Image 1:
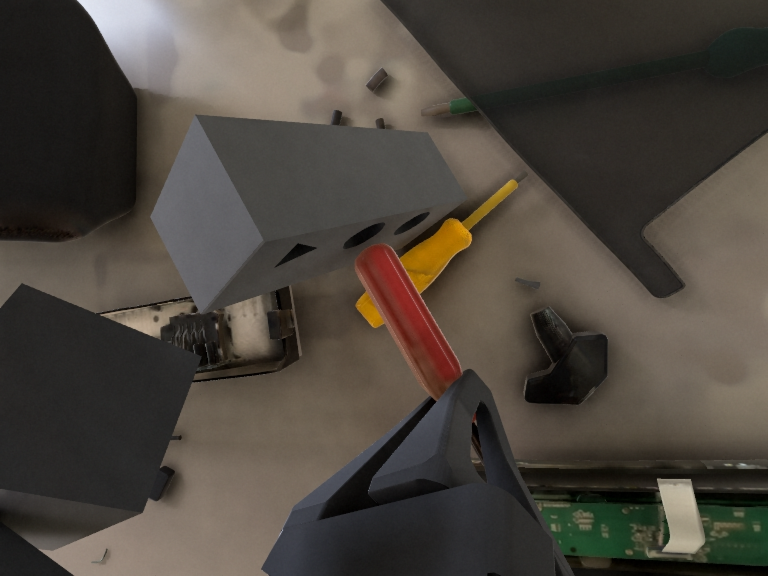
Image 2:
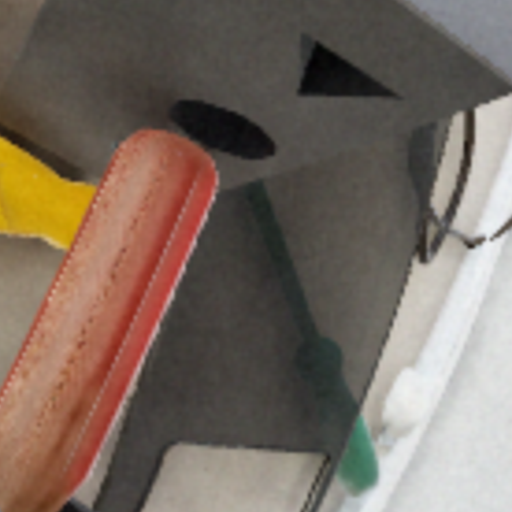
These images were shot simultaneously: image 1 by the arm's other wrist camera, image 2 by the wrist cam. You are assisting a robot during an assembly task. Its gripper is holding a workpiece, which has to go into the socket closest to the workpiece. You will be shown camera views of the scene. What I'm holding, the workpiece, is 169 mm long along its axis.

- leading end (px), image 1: (367, 248)
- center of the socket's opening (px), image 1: (364, 236)
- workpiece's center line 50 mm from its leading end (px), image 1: (430, 356)
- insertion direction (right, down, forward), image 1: [-0.49, -0.87, 0.09]
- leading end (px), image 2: (179, 140)
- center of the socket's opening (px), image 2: (221, 131)
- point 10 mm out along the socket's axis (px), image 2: (198, 183)
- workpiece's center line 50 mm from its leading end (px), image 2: (53, 415)
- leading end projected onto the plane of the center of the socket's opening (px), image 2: (187, 122)
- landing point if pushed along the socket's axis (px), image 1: (363, 240)
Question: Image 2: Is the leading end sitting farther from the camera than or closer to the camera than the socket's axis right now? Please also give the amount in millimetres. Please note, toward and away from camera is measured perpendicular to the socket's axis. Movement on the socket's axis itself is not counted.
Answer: farther, 2.5 mm
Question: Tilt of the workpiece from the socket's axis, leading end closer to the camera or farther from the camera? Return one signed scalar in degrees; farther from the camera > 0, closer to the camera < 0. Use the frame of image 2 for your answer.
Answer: 0.0
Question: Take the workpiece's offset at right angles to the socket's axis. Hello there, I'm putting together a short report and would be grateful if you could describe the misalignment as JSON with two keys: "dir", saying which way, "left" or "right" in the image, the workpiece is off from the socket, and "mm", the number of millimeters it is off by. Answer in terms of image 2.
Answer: {"dir": "left", "mm": 5.9}
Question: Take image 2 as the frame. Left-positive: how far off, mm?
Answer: 5.9 mm
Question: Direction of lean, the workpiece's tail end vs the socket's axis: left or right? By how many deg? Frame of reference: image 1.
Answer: right, 0.4°
